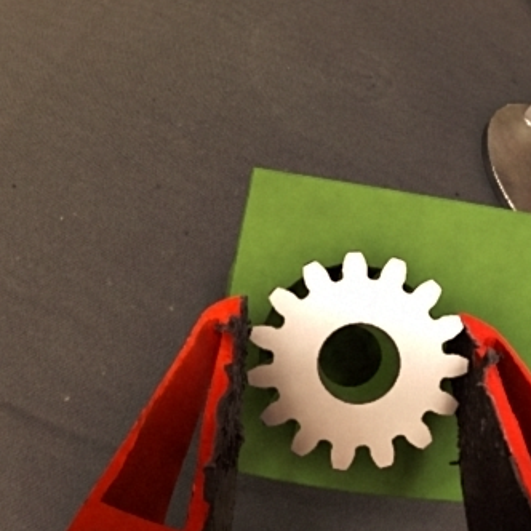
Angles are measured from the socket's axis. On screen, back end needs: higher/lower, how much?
Lower, 4°
